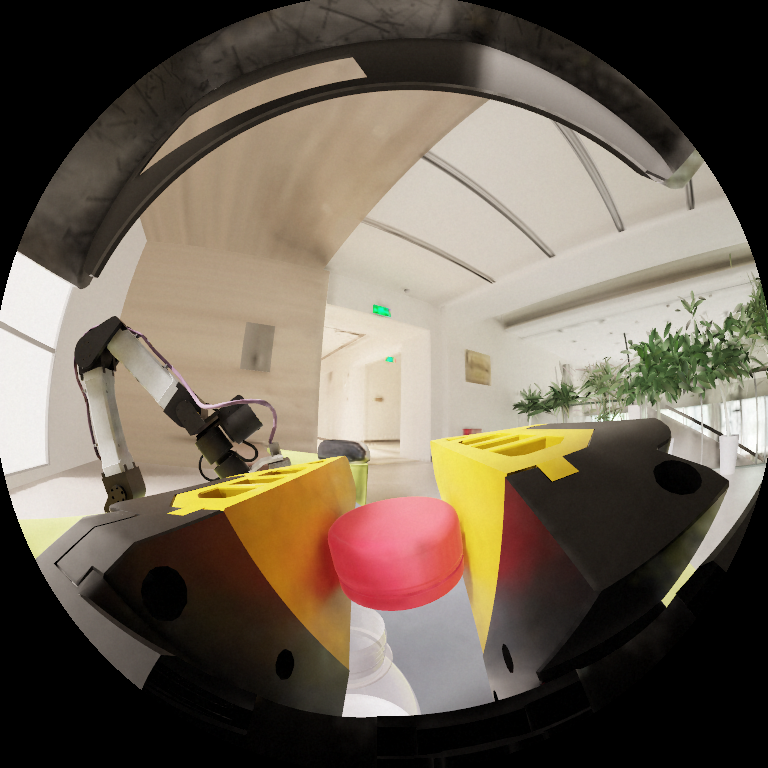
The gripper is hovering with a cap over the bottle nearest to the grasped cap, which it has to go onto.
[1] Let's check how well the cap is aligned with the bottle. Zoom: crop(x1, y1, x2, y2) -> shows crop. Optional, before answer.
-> crop(250, 418, 600, 768)
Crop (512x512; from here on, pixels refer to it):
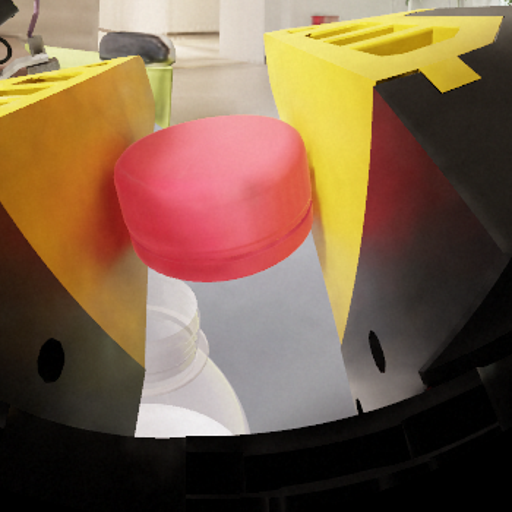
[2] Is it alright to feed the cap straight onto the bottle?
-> Not yet. Tilt the cap's rear end 11.3 deg to the right, pivoting on its lower end. Move the cap 16.6 mm to the left and 9.1 mm away from the viewer. Then slide it straight on.
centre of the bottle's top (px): [135, 310]
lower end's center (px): [222, 226]
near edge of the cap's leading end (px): [234, 281]
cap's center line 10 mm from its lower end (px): [213, 179]
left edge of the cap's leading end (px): [133, 238]
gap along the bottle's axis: 30.9 mm
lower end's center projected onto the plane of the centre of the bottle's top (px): [215, 338]
